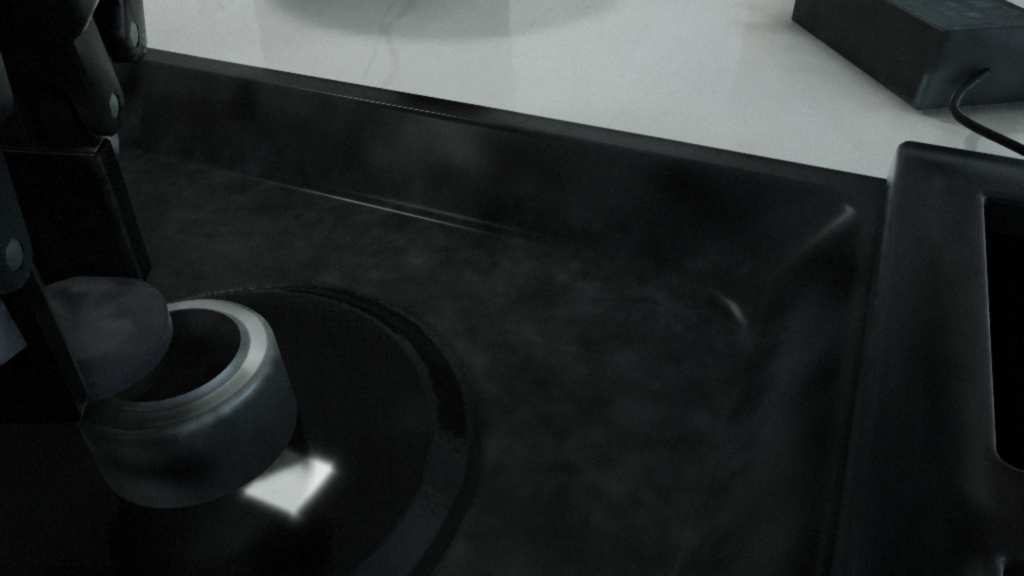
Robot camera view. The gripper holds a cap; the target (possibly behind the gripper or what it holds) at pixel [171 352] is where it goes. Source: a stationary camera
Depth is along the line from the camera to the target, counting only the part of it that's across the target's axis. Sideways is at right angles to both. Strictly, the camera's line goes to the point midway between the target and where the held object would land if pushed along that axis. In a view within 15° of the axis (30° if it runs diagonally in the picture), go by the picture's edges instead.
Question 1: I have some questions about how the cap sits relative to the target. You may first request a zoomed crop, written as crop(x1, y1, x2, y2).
crop(0, 210, 360, 570)
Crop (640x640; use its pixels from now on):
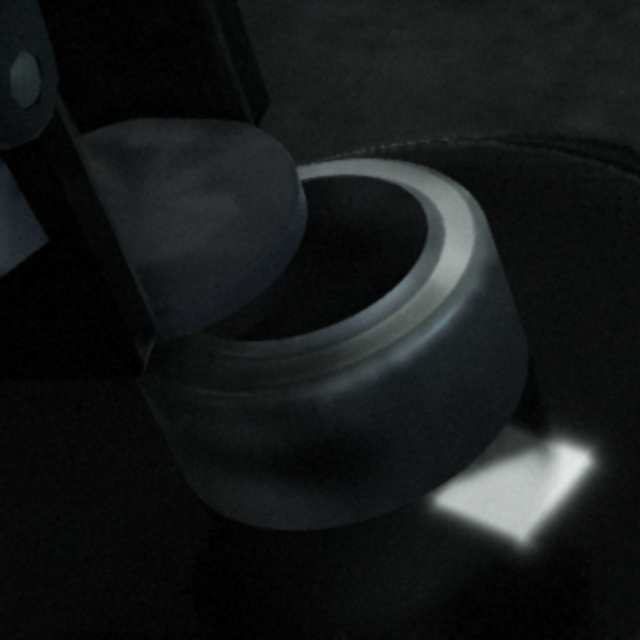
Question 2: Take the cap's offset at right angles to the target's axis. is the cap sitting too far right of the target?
no
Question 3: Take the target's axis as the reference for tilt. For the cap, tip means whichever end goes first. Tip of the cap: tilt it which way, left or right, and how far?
1.8° to the right
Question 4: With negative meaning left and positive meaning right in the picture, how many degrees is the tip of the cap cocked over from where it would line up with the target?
-1.8°
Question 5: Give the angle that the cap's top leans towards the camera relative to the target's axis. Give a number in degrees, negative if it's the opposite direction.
7.2
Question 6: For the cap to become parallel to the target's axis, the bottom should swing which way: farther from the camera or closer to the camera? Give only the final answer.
closer
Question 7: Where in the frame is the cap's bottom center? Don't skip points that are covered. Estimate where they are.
[156, 239]
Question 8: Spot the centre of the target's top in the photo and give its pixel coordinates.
[304, 253]
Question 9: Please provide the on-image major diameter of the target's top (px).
284
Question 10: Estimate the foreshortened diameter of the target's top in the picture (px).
161
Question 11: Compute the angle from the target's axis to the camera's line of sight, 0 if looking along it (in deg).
51.7
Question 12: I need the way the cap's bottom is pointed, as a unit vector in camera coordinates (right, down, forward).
[-0.09, 0.73, 0.68]
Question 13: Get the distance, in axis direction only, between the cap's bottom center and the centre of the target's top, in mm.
5
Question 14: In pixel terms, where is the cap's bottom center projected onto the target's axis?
[292, 224]
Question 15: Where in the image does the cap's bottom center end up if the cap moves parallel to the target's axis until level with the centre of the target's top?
[170, 268]
